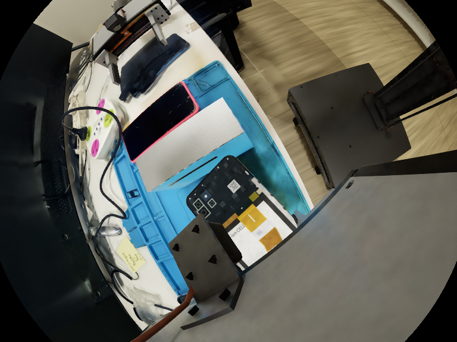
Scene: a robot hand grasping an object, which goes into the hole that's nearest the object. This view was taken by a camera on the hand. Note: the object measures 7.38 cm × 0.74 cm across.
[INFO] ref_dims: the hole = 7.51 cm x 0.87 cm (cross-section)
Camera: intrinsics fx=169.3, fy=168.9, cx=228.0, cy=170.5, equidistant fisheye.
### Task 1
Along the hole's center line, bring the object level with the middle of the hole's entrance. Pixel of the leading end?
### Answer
(198, 163)
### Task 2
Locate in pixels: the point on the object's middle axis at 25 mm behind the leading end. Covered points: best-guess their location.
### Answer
(221, 194)
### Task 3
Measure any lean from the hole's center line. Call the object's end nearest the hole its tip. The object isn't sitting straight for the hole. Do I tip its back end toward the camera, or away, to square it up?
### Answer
Away
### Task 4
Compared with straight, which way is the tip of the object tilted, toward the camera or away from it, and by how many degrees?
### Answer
Away from the camera, 14°
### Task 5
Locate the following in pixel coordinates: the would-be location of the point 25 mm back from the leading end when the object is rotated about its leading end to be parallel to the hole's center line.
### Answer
(217, 198)
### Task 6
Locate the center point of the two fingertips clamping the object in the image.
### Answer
(267, 243)
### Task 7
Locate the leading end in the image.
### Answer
(206, 177)
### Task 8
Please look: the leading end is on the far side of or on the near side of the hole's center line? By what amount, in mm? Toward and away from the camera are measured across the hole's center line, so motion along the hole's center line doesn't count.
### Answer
Can't tell exactly from this view: probably between 30.0 mm to the near side and 7.0 mm to the near side. A closer look or another angle would help.
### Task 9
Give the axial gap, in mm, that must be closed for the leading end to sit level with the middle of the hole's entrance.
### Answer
17.6 mm
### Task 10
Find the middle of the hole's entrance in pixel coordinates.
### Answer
(191, 172)
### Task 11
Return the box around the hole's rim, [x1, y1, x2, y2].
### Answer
[167, 156, 218, 186]
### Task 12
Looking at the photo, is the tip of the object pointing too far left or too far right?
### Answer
It's pointing too far left.
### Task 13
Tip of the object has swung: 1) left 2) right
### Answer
1
